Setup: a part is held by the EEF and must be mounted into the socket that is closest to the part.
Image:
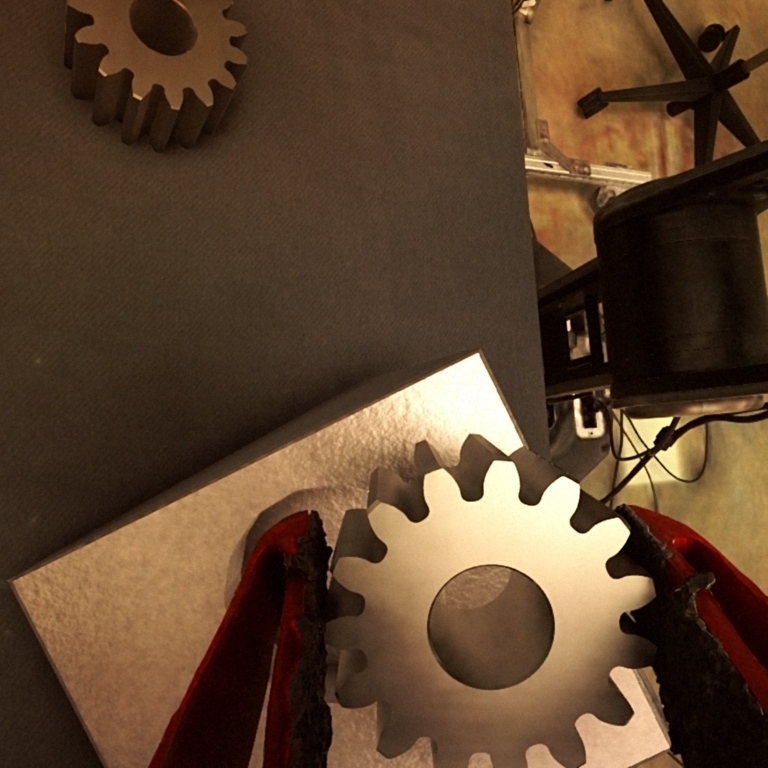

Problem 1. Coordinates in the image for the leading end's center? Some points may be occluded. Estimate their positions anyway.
(465, 562)
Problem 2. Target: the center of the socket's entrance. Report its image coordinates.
(335, 595)
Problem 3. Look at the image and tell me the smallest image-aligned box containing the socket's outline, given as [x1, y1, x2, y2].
[225, 485, 446, 703]
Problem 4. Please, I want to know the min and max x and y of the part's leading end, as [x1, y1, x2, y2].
[335, 433, 593, 688]
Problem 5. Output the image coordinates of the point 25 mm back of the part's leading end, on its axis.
(490, 626)
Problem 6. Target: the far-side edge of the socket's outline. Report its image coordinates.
(337, 704)
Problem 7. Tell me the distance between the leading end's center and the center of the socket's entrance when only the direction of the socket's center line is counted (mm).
25.4 mm
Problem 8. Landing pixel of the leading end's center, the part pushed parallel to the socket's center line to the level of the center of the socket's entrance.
(450, 522)
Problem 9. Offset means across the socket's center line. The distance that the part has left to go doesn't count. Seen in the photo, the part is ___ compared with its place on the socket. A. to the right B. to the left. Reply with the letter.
A
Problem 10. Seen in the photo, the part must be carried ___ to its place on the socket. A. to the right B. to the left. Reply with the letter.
B
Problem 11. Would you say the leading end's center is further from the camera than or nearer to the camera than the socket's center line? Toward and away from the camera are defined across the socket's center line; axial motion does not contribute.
Nearer
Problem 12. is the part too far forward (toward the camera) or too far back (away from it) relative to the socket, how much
too far forward, 14.6 mm
